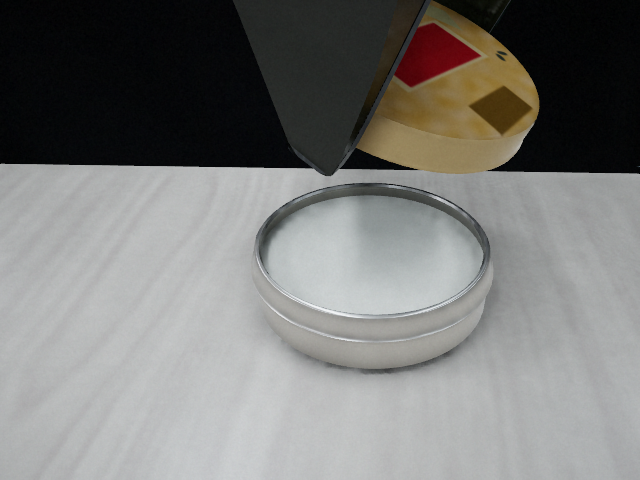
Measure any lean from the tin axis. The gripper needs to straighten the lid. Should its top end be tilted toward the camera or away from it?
away
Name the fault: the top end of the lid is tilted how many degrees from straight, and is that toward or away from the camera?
10 degrees toward the camera
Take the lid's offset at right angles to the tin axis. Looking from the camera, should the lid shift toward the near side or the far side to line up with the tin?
Near side
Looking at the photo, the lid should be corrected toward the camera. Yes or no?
Yes
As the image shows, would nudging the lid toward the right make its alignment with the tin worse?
Yes
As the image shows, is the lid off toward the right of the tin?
Yes
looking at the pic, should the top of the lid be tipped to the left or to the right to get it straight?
left
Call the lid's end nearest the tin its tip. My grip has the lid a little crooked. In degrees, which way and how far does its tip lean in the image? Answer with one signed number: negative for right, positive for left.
20°
